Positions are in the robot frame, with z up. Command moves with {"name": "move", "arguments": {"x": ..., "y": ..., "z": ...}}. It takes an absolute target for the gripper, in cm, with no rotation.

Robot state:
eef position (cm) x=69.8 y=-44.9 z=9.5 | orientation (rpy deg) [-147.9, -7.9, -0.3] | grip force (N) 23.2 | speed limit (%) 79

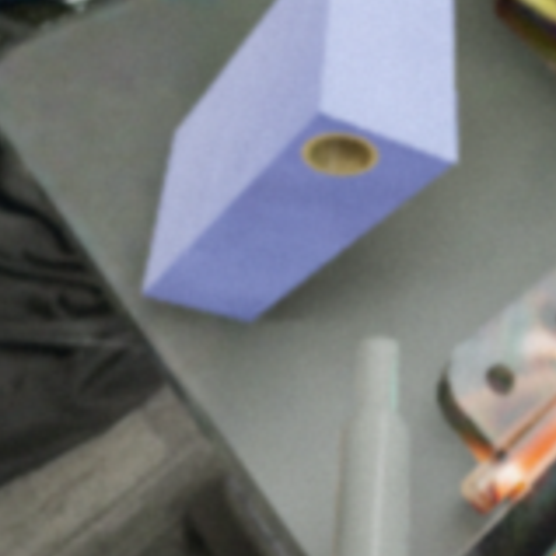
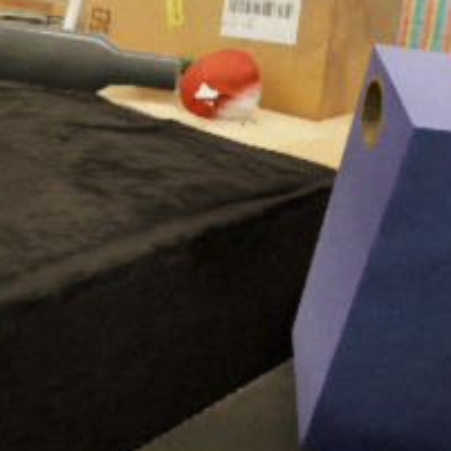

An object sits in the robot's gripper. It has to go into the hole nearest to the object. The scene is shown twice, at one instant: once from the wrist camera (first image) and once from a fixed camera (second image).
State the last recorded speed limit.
79%
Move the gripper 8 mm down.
{"name": "move", "arguments": {"x": 69.8, "y": -44.9, "z": 8.7}}
